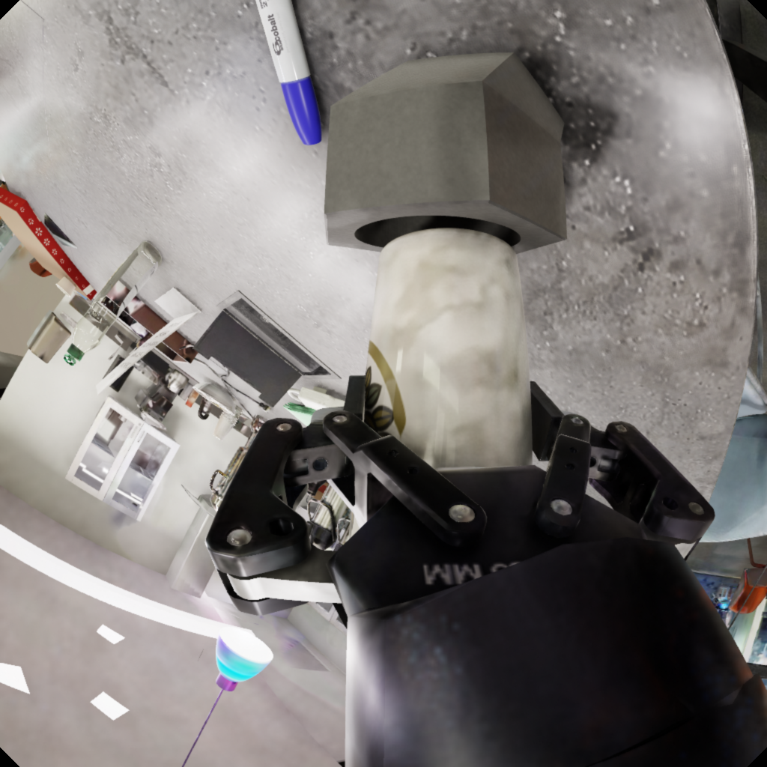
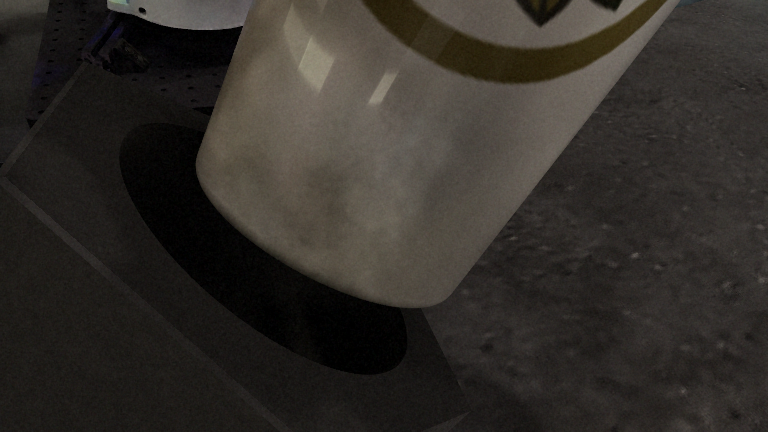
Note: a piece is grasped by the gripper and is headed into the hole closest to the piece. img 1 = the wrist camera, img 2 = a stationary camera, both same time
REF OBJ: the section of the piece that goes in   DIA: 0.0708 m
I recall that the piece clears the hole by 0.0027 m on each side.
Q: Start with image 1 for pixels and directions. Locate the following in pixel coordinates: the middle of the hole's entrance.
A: (437, 238)
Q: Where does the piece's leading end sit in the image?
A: (448, 255)
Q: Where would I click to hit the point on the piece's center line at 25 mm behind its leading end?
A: (448, 305)
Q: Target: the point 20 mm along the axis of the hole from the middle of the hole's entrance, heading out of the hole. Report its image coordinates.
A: (437, 280)
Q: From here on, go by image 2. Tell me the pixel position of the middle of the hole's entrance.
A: (282, 237)
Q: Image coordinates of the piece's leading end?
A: (327, 225)
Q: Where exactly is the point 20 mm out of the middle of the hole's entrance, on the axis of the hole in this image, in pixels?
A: (339, 172)
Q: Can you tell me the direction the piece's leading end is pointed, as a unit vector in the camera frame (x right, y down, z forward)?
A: [-0.49, 0.83, 0.26]
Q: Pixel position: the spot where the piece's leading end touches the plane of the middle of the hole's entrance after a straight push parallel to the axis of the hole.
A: (308, 246)
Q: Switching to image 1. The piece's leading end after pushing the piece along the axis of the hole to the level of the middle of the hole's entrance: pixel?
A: (448, 241)
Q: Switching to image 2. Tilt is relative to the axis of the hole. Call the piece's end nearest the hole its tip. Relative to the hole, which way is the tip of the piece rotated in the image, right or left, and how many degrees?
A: Right, 12.2 degrees
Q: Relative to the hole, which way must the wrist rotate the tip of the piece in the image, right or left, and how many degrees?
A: Left, 12.2 degrees
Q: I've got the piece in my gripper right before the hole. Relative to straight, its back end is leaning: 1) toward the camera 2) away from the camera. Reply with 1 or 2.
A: 1
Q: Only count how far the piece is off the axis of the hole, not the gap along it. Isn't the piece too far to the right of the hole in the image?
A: Yes
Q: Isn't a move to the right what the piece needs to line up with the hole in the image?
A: No
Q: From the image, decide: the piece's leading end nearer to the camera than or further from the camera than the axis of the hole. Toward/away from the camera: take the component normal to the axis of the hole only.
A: Further
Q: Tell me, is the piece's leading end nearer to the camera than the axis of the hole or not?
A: No
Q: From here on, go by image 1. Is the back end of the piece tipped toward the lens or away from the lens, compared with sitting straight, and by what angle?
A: Toward the lens, 12.3°
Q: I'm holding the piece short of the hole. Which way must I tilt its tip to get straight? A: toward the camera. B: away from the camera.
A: A
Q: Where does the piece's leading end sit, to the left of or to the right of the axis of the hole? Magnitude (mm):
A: 5.0 mm right
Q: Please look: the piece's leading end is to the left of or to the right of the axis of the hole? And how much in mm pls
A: 5.0 mm right
